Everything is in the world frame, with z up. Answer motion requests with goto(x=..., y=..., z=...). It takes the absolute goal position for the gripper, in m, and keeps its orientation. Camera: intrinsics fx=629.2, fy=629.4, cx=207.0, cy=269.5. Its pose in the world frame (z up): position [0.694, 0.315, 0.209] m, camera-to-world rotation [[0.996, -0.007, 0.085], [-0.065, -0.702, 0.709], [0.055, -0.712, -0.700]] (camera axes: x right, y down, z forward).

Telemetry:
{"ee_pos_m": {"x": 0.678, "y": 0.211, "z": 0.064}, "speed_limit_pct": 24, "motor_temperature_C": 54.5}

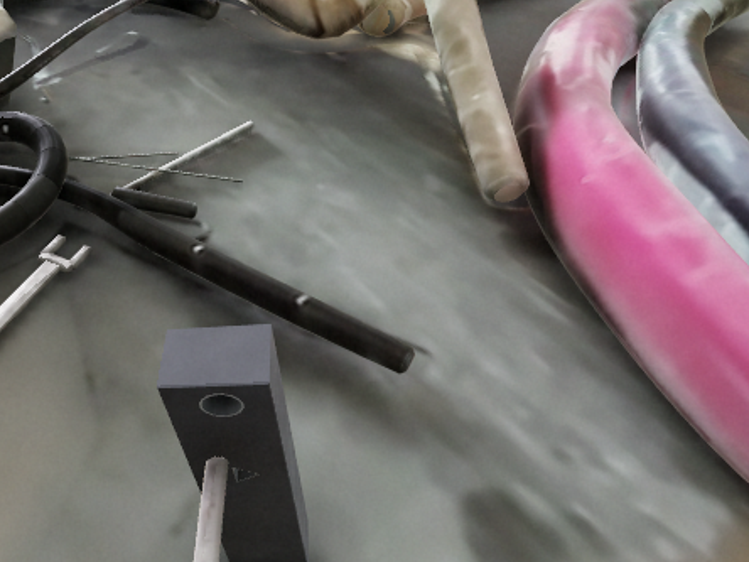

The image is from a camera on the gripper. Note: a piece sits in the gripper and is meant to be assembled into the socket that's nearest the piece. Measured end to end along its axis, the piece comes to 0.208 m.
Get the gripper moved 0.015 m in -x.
goto(x=0.663, y=0.211, z=0.064)
